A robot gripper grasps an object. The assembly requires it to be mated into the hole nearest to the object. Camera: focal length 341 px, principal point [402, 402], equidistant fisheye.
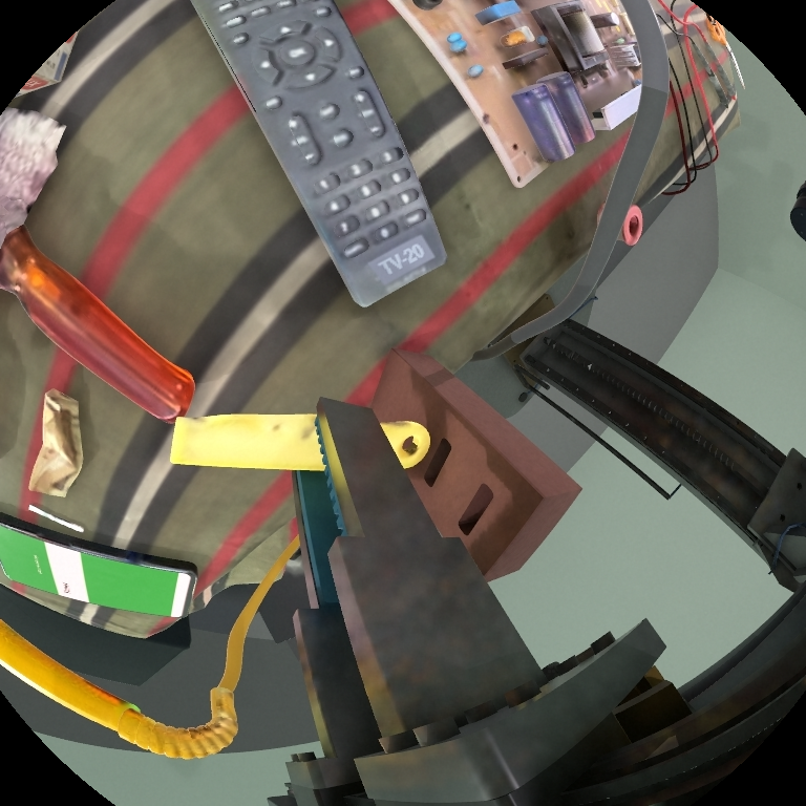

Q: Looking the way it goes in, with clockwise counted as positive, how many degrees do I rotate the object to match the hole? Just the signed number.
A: +9
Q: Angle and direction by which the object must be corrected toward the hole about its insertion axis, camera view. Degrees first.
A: 9° clockwise
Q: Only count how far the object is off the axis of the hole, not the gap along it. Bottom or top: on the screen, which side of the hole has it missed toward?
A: top
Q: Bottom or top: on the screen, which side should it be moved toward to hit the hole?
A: bottom
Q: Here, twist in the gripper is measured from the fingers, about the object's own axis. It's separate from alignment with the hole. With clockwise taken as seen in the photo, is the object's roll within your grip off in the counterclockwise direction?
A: Yes
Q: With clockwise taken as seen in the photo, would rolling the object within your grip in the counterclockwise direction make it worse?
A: Yes
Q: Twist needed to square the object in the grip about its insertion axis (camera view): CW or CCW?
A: CW
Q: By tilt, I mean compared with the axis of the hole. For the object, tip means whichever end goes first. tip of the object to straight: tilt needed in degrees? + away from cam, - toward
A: -5°
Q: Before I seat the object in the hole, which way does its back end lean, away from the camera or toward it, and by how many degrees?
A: Toward the camera, by 5 degrees.
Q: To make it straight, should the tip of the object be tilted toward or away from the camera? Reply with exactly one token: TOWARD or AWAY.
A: TOWARD
